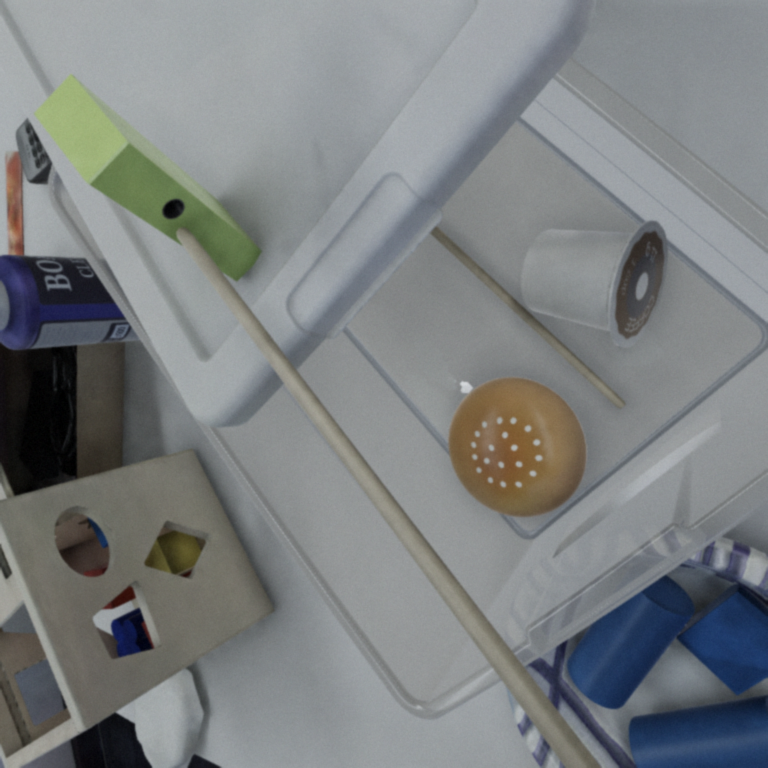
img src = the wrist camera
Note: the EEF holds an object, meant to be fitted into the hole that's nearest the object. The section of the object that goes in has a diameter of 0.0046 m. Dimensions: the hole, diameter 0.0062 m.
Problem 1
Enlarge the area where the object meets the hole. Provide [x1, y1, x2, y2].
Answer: [130, 180, 230, 280]
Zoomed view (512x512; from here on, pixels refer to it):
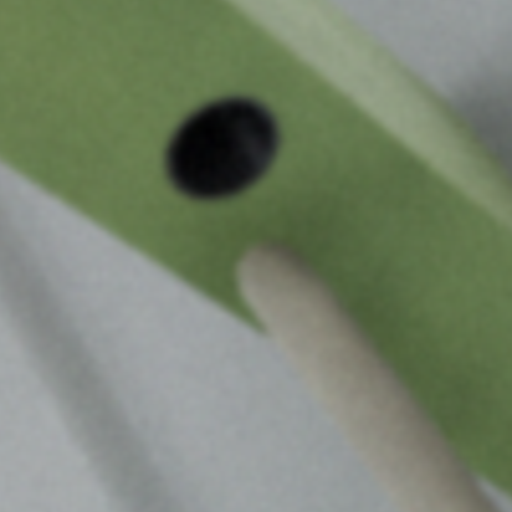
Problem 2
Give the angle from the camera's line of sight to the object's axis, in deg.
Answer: 46
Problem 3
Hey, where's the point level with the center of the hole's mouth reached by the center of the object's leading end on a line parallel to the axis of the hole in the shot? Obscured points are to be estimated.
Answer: (250, 247)
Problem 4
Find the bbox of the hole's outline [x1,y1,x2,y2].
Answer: [172, 103, 272, 194]
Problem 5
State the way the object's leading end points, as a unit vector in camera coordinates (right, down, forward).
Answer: [-0.59, -0.72, 0.36]
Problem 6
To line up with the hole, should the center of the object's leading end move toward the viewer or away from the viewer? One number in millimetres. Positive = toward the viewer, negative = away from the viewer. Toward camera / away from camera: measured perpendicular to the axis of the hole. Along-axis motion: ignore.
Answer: 7.5
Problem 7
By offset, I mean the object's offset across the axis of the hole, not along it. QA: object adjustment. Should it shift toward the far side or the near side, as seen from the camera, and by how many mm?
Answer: Near side, 7.5 mm
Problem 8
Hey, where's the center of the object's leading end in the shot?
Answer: (263, 263)
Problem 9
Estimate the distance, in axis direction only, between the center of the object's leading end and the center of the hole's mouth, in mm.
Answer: 1.5
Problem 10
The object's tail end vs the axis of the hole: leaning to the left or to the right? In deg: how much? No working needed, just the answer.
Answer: 2 degrees left
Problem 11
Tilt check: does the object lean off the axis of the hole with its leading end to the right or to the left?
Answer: Right
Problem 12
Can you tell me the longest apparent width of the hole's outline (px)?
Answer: 108
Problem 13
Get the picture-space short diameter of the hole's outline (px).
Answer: 81
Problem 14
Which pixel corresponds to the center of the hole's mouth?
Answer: (223, 149)
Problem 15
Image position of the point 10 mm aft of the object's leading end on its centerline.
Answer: (342, 369)
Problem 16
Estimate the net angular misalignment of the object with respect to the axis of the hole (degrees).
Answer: 3
